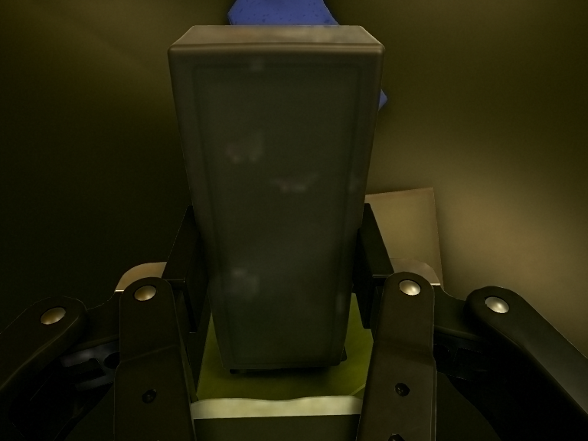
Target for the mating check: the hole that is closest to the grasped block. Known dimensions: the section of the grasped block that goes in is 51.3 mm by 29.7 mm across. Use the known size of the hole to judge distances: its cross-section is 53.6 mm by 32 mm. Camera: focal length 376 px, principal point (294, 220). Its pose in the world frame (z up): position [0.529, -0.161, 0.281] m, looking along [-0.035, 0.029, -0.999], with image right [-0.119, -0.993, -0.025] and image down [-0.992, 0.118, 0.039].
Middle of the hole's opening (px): (287, 338)
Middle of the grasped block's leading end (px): (281, 340)
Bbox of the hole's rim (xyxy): [229, 308, 347, 374]
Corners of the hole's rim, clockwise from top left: (235, 319), (337, 308), (347, 360), (229, 374)
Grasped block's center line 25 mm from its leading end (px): (281, 303)
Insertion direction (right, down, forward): [0.11, 0.83, 0.55]
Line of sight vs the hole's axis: 40 deg
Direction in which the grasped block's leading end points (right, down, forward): [-0.01, 0.81, 0.59]
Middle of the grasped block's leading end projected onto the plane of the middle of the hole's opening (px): (284, 352)
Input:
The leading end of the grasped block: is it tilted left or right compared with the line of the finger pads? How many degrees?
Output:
Left, 1 deg
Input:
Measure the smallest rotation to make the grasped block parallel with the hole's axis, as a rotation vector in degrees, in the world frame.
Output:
[-4, 3, 6]
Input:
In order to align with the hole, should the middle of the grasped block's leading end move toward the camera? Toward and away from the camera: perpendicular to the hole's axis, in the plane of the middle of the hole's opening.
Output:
No
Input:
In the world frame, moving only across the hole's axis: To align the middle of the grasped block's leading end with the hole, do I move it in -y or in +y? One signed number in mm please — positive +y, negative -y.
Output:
-2
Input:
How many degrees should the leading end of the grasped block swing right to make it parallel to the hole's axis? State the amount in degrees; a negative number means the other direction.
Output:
7
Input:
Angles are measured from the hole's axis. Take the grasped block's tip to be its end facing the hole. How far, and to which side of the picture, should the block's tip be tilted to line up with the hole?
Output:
7° to the right
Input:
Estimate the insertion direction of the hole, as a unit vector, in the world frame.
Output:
[-0.86, 0.00, -0.52]
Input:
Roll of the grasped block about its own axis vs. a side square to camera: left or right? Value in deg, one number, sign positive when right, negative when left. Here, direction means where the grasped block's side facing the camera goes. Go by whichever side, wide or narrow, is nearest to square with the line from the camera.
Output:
0
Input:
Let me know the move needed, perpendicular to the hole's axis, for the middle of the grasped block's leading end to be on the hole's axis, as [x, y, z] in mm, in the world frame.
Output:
[4.1, -1.6, -6.7]
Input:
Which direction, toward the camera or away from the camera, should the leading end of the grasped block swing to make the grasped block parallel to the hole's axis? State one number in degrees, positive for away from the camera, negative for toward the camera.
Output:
-4
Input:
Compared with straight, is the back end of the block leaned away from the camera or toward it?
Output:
Toward the camera
